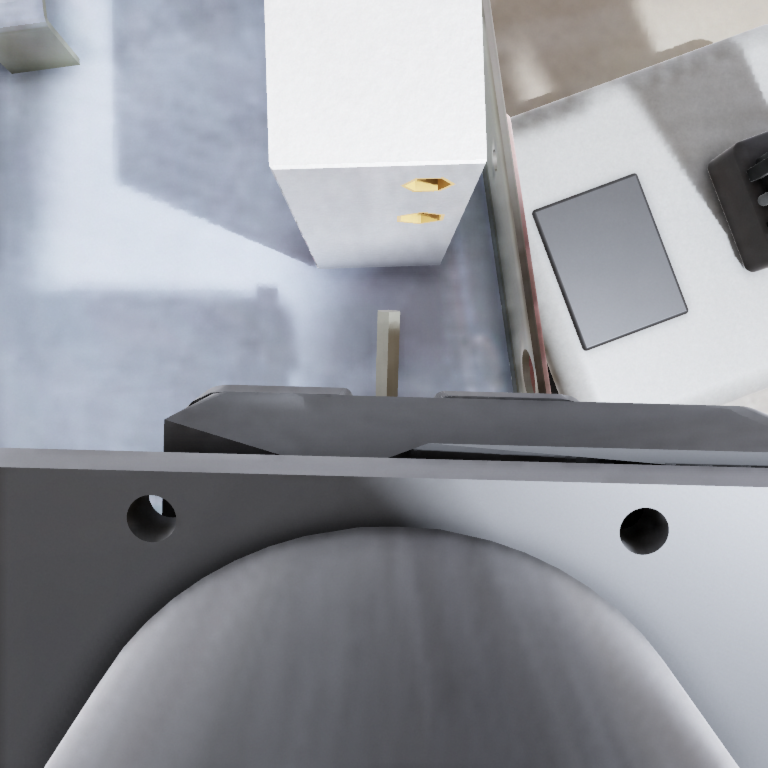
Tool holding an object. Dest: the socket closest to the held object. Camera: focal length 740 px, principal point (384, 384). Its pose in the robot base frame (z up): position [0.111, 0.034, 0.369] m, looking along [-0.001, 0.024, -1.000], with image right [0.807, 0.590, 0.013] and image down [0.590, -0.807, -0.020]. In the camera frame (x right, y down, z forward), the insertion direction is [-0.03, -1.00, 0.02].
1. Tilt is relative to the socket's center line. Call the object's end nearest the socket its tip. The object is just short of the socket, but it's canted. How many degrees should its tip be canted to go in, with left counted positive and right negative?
+5°

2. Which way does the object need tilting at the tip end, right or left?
Left

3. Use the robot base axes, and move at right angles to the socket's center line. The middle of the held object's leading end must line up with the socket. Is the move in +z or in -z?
-z

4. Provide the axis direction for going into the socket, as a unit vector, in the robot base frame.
[-0.62, 0.79, 0.00]

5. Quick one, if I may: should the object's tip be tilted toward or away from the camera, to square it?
Away

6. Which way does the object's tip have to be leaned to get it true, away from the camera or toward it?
Away

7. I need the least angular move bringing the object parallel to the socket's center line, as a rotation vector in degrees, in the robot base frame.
[-9, -7, 4]

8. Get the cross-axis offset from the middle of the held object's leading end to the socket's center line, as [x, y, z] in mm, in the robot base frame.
[5.8, 4.5, -1.7]

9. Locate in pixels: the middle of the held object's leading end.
(388, 310)

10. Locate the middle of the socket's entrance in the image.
(420, 218)

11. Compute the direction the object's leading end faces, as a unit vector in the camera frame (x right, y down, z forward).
[0.04, -0.98, -0.19]

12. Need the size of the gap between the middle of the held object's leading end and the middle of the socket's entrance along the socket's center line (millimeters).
19.6 mm

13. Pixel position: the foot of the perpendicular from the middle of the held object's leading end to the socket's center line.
(423, 310)

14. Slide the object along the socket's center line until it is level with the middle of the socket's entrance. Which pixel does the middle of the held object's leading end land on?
(385, 217)

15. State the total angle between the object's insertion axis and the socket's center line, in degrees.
13°
